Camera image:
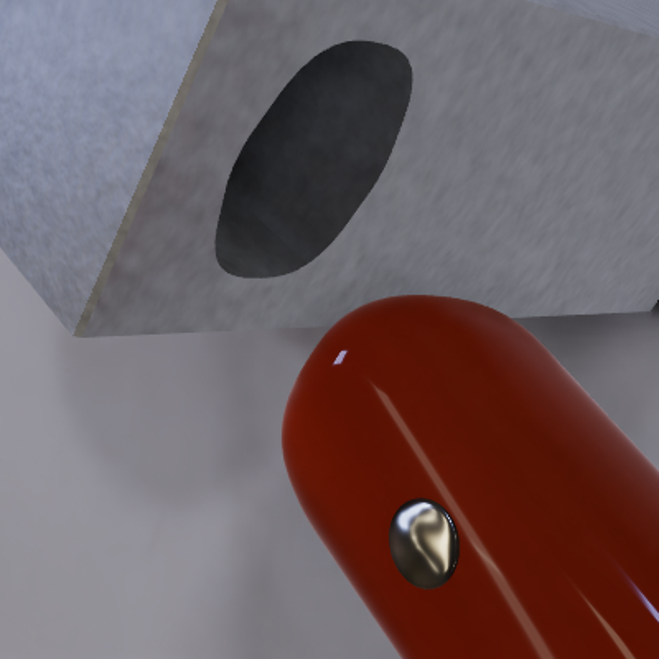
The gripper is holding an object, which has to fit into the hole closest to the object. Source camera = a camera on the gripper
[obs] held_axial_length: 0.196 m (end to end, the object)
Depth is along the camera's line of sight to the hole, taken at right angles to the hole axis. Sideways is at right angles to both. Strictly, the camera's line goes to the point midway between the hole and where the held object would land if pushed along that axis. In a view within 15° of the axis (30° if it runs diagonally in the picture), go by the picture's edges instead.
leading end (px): (348, 344)
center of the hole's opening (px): (314, 167)
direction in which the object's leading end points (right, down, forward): [-0.40, -0.65, 0.64]

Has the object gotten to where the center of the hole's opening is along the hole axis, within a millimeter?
no
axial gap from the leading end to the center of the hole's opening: 13 mm
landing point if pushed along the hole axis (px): (236, 237)

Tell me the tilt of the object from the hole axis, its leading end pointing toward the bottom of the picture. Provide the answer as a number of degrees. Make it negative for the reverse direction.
-6

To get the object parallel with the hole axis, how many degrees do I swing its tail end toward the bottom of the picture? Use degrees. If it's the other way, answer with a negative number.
-6

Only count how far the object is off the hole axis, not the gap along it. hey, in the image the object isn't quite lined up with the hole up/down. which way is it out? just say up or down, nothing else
down

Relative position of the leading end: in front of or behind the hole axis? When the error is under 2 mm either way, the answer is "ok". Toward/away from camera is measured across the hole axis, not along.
ok

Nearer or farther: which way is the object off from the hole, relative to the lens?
Nearer

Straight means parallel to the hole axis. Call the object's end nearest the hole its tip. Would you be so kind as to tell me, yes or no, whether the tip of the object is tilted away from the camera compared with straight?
Yes

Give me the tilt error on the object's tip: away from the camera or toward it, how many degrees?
Away from the camera, 5°
